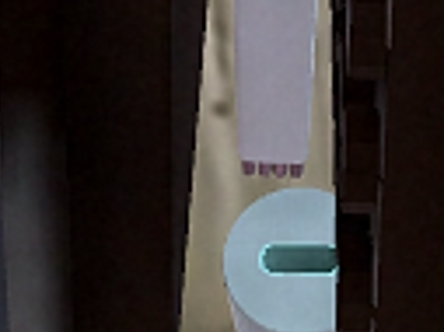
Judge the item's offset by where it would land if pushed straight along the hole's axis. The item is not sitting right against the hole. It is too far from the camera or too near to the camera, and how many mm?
Too far from the camera, by 2.5 mm.
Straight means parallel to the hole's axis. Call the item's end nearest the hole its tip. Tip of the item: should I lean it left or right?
Right.
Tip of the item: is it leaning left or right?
Left.
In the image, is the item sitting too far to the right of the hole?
No
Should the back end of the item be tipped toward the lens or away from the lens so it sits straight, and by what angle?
Away from the lens, 3.4°
